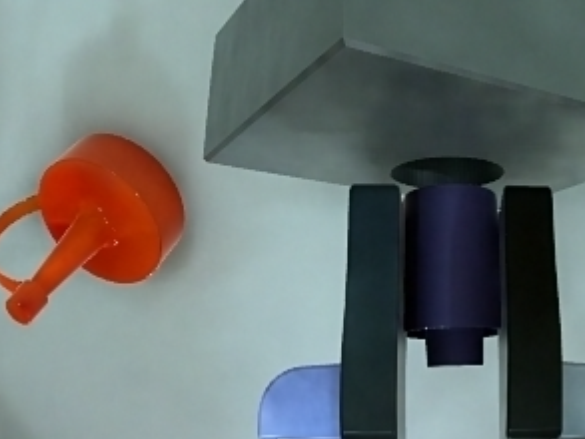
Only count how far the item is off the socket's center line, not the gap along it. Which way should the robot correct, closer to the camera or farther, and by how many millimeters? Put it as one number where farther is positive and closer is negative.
-2.3 mm
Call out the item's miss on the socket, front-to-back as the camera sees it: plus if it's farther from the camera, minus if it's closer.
+2.3 mm
